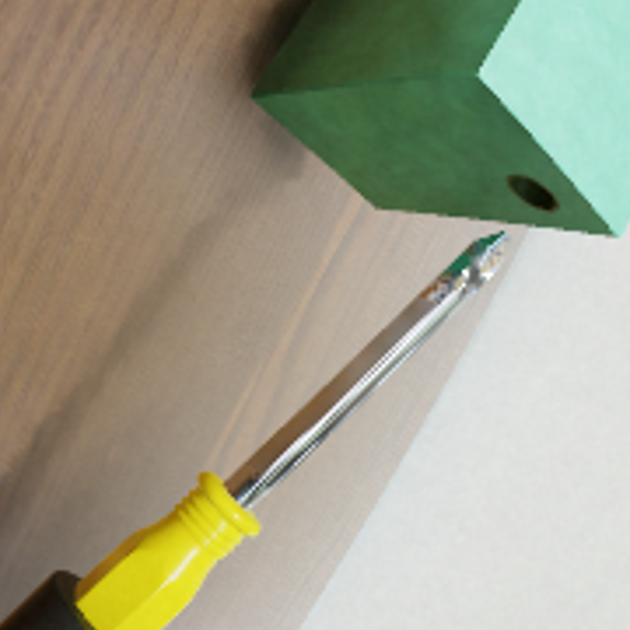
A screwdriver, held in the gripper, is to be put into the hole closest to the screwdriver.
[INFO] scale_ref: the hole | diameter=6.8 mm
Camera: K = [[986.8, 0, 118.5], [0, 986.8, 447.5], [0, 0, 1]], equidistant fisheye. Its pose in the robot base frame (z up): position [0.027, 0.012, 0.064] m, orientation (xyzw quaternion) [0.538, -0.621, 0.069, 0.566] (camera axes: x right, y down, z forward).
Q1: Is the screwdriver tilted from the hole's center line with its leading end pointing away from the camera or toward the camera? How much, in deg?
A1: toward, 5°

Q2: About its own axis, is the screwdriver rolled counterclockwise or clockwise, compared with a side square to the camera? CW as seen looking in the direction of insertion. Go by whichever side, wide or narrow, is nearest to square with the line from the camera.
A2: clockwise

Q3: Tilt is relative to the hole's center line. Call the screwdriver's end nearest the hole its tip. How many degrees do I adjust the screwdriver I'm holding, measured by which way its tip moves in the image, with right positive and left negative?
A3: -14°

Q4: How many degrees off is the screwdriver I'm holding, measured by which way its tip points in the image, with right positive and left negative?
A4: 14°

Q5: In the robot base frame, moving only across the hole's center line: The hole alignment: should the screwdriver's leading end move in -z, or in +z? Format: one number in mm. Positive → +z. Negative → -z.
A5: 0.3

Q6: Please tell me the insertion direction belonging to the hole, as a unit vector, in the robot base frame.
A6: [0.77, -0.64, 0.00]

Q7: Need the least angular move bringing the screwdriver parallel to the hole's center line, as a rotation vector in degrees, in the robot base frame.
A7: [9, 11, -3]

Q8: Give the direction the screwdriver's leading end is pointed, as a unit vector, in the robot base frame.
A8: [0.77, -0.59, 0.25]
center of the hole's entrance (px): [532, 193]
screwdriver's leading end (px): [506, 234]
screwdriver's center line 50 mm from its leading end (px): [220, 511]
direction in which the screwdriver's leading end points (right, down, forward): [0.71, -0.69, -0.16]
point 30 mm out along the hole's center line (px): [415, 390]
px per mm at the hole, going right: 7.9
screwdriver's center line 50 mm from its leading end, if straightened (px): [292, 576]
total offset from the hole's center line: 0.3 mm
